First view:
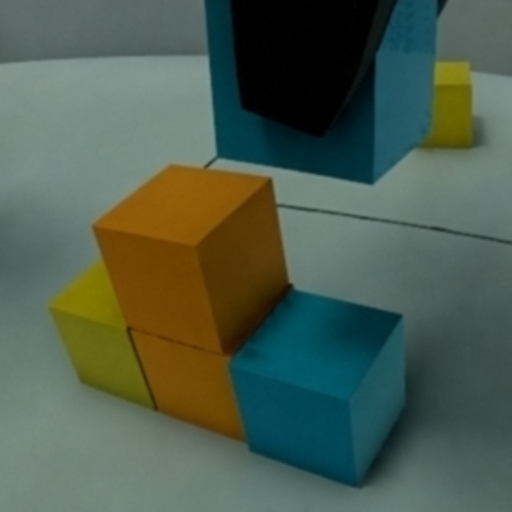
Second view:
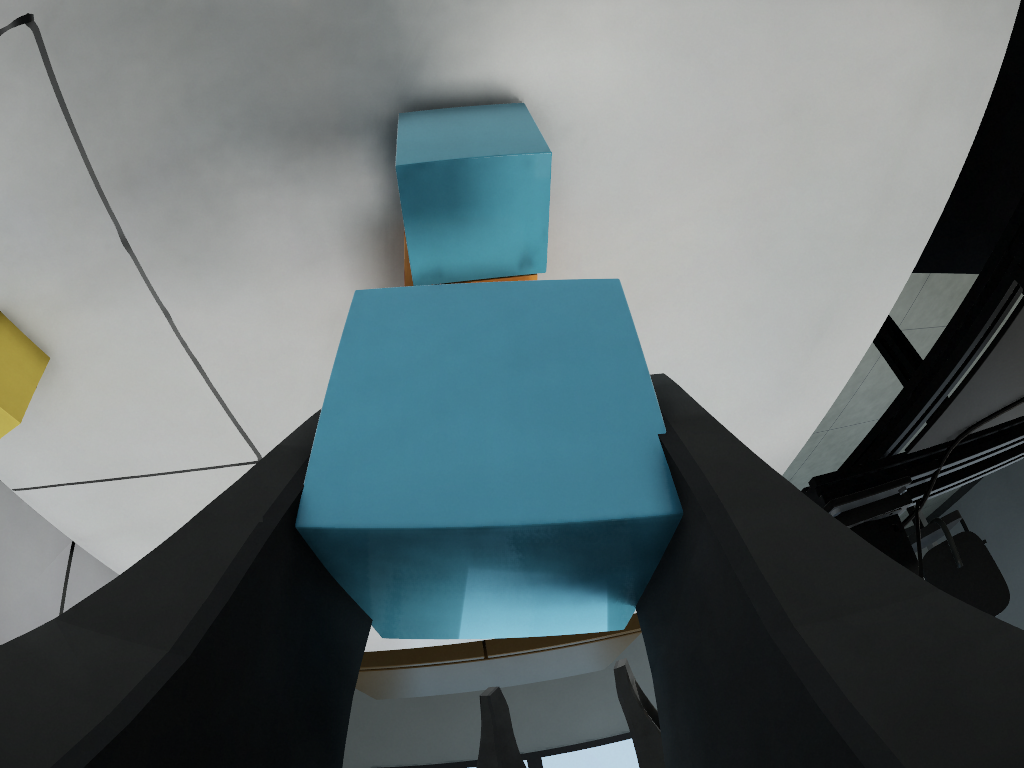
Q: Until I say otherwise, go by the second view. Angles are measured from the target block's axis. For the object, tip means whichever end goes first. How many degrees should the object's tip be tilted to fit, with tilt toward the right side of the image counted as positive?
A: -6°

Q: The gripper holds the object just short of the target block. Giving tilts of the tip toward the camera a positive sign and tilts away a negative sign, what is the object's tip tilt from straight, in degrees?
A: -4°

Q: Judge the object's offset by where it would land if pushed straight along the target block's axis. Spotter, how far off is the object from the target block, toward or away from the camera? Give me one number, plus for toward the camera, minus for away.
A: +9.3 mm

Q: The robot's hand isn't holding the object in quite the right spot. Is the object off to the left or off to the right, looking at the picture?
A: It's off to the left.

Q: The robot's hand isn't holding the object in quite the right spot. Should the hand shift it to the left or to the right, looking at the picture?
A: It should shift it to the right.

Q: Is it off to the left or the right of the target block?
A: left
